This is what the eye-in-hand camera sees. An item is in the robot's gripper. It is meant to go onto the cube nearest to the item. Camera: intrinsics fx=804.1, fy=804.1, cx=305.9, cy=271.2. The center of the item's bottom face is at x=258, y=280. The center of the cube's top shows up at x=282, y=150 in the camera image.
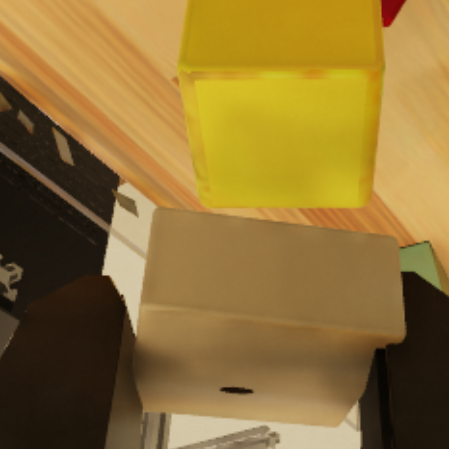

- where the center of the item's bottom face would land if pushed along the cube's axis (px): x=264, y=148

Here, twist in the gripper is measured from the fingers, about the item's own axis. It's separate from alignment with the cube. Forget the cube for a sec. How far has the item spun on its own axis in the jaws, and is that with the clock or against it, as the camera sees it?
11 degrees with the clock

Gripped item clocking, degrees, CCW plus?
-11°

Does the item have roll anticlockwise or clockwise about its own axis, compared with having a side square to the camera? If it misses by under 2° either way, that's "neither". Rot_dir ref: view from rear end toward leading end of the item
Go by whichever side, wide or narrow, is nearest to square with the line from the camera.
clockwise

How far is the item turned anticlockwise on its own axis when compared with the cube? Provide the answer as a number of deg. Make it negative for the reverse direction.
-13

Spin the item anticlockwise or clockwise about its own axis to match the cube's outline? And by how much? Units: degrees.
anticlockwise, 13°

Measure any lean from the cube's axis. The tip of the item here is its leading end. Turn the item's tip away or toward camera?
away

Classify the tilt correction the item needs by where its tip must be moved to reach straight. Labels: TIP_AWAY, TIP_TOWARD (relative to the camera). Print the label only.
TIP_AWAY
